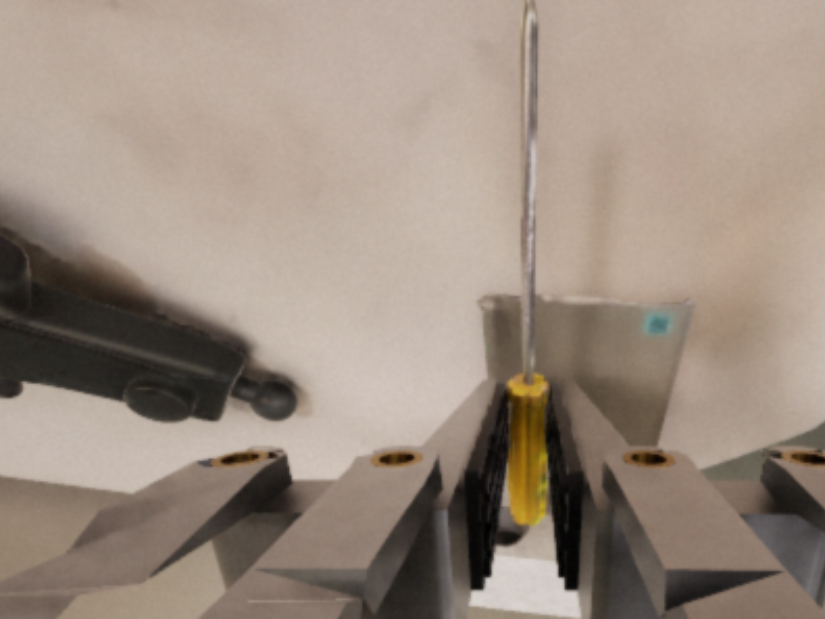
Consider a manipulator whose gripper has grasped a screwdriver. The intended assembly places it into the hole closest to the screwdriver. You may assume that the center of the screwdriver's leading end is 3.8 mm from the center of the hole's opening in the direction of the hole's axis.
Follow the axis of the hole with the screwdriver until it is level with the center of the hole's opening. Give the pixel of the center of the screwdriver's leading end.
(528, 521)
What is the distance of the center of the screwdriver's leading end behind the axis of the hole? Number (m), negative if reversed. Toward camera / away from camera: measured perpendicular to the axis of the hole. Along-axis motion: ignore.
0.0011
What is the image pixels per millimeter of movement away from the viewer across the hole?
2.2
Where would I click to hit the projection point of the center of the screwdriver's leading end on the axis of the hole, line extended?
(502, 518)
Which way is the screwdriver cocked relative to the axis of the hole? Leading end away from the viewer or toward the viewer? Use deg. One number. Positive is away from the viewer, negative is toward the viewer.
1
